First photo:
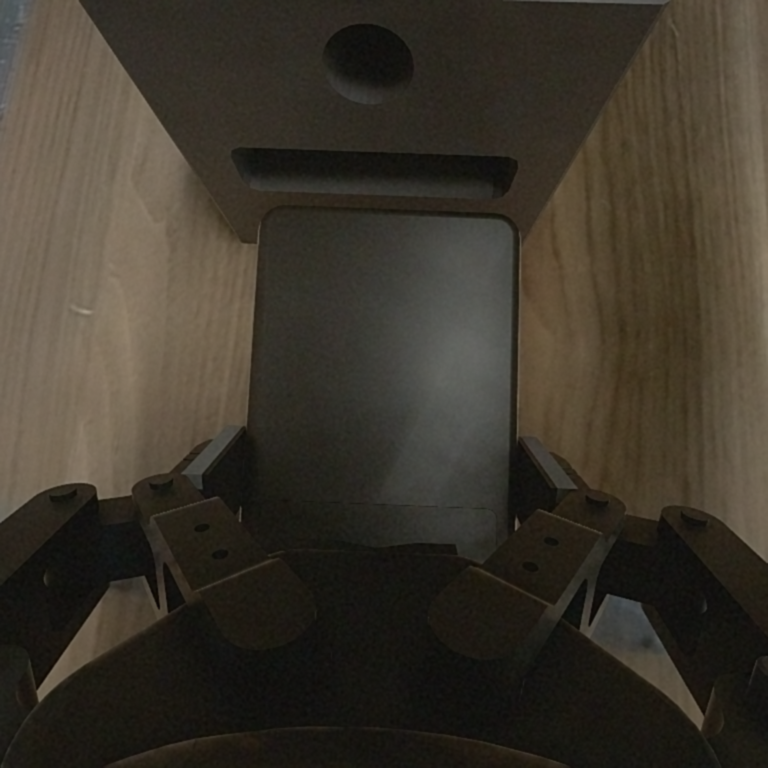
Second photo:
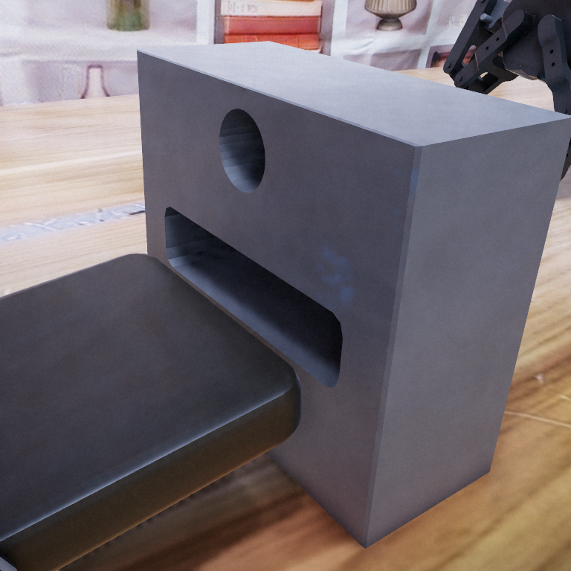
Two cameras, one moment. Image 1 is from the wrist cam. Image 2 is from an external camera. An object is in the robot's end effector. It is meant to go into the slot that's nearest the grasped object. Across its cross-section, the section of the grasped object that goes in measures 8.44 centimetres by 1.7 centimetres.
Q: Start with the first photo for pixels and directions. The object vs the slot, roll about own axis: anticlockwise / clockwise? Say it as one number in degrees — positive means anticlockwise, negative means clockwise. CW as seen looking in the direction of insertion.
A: -1

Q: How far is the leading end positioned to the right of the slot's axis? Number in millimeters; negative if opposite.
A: +6

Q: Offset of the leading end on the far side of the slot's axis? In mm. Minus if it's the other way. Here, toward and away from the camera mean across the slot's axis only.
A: +7

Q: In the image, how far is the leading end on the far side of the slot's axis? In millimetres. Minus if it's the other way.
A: +7

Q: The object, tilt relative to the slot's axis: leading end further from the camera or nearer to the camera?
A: nearer

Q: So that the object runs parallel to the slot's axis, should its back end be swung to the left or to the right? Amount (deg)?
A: left, 1 deg
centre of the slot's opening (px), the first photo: (374, 175)
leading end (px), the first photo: (390, 215)
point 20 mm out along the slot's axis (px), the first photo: (370, 232)
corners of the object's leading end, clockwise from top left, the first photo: (270, 200), (511, 209), (499, 229), (281, 221)
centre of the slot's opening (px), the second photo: (239, 286)
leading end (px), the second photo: (220, 324)
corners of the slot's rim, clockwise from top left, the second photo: (164, 202), (344, 320), (337, 395), (166, 262)
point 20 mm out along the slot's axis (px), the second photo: (177, 304)
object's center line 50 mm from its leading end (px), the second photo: (44, 400)
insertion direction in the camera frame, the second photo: [0.80, -0.24, 0.55]
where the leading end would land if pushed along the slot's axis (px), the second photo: (249, 315)
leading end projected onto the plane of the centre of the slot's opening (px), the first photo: (392, 188)

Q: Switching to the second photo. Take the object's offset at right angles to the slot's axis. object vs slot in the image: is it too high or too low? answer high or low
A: low

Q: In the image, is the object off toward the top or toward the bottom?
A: Bottom
